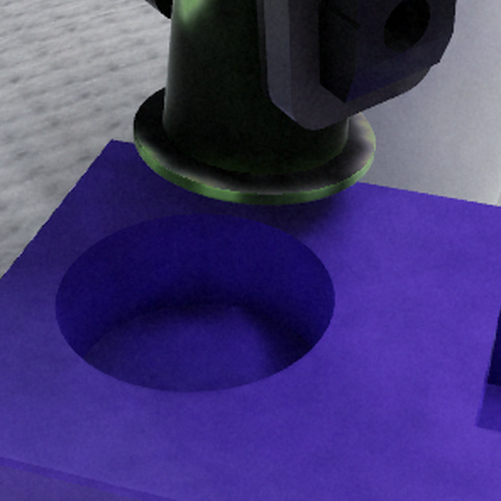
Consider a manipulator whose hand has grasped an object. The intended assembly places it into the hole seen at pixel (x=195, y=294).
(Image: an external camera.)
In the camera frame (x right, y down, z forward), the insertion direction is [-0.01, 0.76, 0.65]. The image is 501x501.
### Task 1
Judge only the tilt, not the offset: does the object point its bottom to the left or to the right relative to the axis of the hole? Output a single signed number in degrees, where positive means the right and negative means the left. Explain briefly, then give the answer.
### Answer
Bottom at (254, 139)
10 mm back along its center line: (259, 75)
If it were straight, that would be at (254, 76)
The difference has a component of 5.9 px to the right
At about 7.33 px/mm, that's 5.9 / 7.33 = 0.8 mm
Its upper end leans asin(0.8 / 10) = 5° that way, so its bottom points to the left
Answer: -5

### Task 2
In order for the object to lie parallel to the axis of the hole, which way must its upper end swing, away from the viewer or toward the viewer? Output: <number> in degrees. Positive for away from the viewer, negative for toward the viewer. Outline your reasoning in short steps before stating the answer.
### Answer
Bottom at (254, 139)
10 mm back along its center line: (259, 75)
If it were straight, that would be at (254, 76)
The difference has a component of 0.9 px away from the viewer
At about 3.55 px/mm, that's 0.9 / 3.55 = 0.3 mm
Its upper end leans asin(0.3 / 10) = 2° that way, so its bottom points toward the viewer
Answer: -2

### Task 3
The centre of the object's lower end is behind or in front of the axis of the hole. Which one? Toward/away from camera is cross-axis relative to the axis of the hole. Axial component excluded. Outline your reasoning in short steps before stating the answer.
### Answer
Bottom at (254, 139), hole at (195, 294)
Gap along the axis ≈ 10.3 mm
Pushed straight in, it lands at (254, 199)
Its miss has a component of 93.0 px away from the viewer
Scale that way ≈ 4.27 px/mm
Offset = 93.0 / 4.27 = 21.8 mm
Answer: behind

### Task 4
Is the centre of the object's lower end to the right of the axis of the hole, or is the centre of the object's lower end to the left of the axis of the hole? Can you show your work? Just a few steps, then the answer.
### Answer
Bottom at (254, 139), hole at (195, 294)
Gap along the axis ≈ 10.3 mm
Pushed straight in, it lands at (254, 199)
Its miss has a component of 60.5 px to the right
Scale that way ≈ 7.12 px/mm
Offset = 60.5 / 7.12 = 8.5 mm
Answer: right
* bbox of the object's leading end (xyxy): [132, 83, 373, 206]
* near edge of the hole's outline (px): (194, 392)
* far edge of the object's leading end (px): (250, 83)
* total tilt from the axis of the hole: 5 degrees
